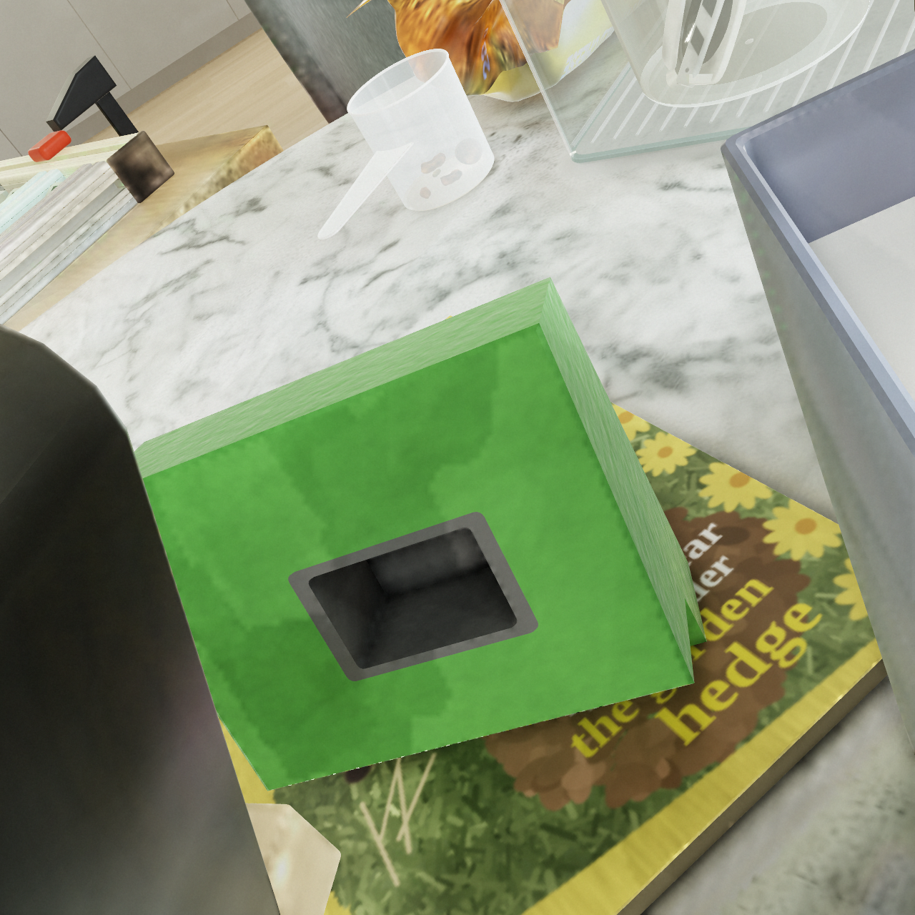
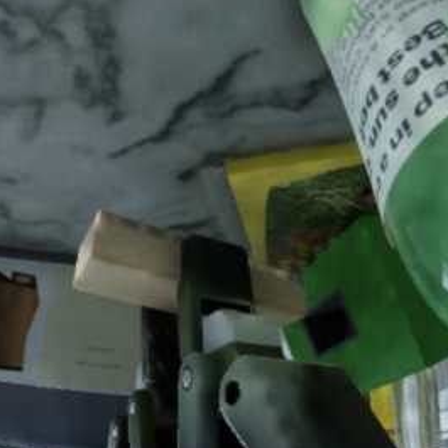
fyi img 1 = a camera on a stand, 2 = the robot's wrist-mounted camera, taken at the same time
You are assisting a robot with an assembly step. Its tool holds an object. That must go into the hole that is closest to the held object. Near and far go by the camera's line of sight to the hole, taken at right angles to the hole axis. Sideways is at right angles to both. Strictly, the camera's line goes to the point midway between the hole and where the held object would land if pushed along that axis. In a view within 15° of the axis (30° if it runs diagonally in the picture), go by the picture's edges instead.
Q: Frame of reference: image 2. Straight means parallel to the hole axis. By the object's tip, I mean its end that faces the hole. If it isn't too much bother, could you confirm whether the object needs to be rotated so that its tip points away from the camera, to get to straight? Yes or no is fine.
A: No
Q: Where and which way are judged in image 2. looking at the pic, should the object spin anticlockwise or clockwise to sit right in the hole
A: anticlockwise
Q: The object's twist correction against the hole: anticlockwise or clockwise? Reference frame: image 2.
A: The twist correction is anticlockwise.
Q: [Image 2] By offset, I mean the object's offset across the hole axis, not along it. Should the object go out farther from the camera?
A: Yes
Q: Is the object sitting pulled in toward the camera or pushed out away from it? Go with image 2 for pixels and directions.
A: Pulled in toward the camera, 19.8 mm.
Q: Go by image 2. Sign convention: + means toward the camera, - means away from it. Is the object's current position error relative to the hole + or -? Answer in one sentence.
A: The error is +.
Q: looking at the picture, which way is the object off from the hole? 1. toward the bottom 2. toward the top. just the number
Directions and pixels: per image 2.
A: 2
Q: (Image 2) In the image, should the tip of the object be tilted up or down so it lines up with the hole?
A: up
